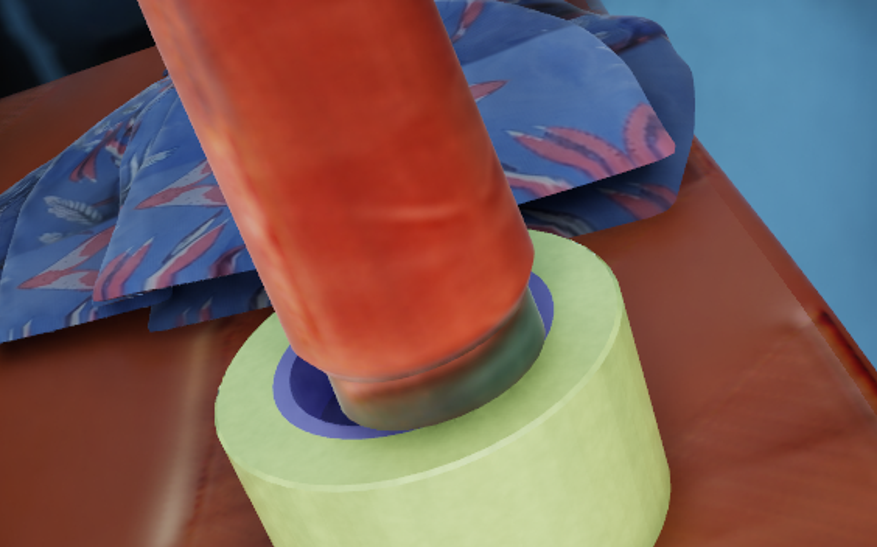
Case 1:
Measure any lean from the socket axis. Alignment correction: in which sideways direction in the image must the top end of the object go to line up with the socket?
Right

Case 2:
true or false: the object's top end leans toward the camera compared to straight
false

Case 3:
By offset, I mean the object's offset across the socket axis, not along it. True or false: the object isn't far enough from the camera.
True

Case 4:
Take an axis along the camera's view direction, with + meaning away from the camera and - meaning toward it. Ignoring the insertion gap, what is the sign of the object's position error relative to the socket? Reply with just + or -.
-

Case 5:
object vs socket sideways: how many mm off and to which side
3.1 mm, right

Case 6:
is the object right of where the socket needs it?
yes

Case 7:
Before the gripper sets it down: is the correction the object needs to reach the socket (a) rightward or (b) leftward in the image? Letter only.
b
